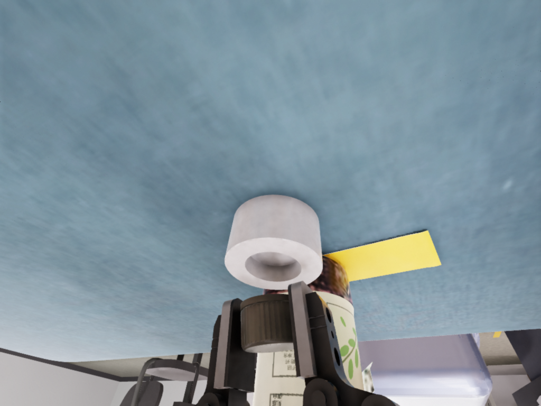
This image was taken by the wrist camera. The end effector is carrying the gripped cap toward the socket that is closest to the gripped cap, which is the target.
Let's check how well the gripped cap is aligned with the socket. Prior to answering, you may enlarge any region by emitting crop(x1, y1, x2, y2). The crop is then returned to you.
crop(220, 230, 360, 370)
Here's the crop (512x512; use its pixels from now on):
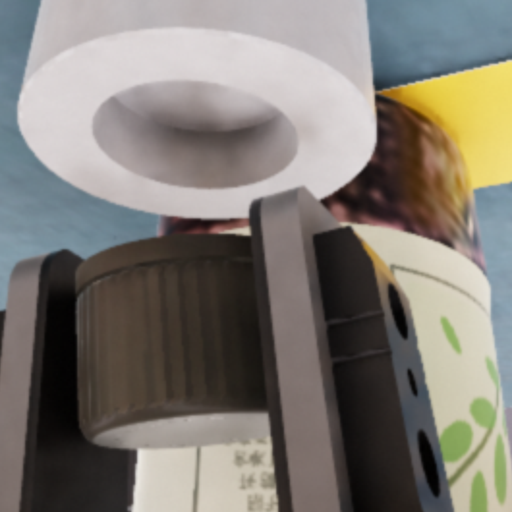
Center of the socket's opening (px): (195, 138)
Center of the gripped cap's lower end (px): (185, 268)
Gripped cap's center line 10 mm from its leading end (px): (191, 347)
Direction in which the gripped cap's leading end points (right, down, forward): [-0.08, -0.79, 0.61]
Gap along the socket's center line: 20.4 mm
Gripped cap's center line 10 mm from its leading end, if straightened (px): (180, 344)
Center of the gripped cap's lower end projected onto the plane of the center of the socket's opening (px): (194, 137)

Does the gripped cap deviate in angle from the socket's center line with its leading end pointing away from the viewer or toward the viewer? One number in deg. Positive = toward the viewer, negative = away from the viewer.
+7

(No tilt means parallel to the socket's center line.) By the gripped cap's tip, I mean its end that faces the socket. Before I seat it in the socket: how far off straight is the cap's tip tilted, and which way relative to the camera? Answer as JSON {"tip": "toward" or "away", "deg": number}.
{"tip": "toward", "deg": 7}

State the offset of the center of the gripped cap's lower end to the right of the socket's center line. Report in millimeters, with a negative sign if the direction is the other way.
-0.1

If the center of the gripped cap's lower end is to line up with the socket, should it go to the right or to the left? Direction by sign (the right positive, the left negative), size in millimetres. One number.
+0.1
